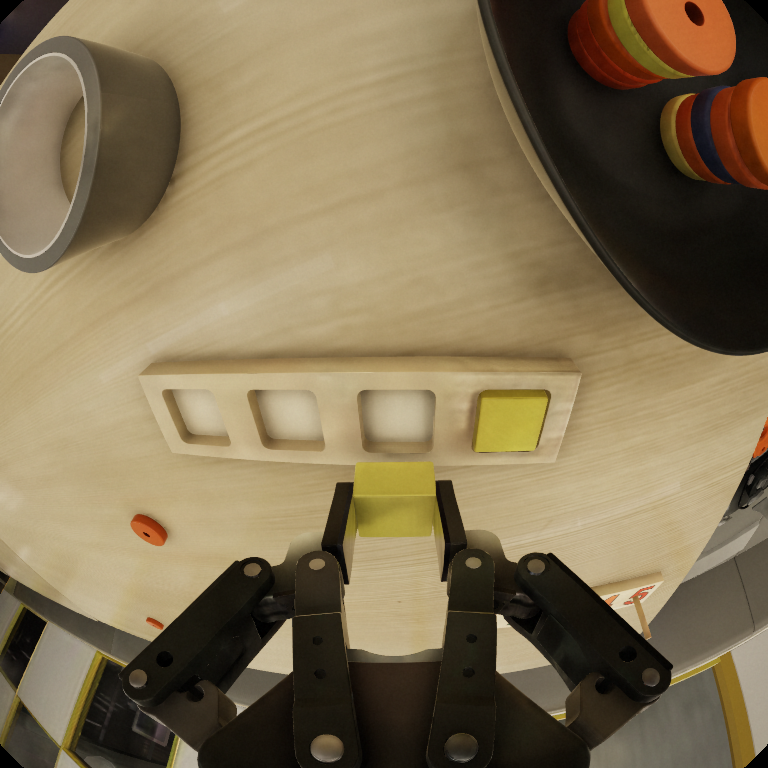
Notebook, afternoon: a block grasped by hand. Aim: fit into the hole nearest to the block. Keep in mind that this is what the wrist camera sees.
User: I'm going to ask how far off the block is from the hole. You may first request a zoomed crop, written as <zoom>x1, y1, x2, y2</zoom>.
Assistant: <zoom>290, 340, 490, 540</zoom>
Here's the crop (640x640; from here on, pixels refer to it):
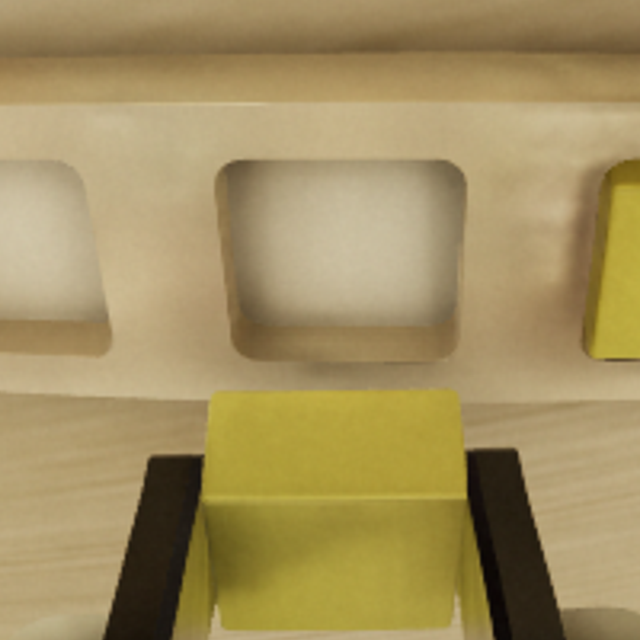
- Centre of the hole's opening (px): (342, 268)
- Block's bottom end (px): (335, 462)
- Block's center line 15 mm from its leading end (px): (335, 556)
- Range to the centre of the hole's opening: 16.2 cm
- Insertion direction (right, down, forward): [0.07, -0.54, 0.84]
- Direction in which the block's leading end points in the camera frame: [0.01, -0.59, 0.81]
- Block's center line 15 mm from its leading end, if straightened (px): (328, 552)
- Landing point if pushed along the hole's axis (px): (343, 345)
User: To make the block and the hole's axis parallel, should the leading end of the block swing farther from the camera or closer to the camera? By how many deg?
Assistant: Farther, 3°
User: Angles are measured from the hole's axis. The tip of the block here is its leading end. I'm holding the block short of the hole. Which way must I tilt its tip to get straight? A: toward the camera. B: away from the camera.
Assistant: B
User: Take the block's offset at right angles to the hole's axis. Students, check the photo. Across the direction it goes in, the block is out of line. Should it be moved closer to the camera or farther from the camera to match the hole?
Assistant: Closer
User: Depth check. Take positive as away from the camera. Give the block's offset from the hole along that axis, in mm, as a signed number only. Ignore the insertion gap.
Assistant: +14.5
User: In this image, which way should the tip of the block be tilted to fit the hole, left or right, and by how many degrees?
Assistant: Right, 3 degrees
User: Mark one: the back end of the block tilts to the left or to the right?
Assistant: right
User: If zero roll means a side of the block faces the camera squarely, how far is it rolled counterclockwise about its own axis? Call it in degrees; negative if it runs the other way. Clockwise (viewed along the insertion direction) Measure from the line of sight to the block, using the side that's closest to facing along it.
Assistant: 0
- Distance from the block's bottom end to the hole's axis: 14.5 mm
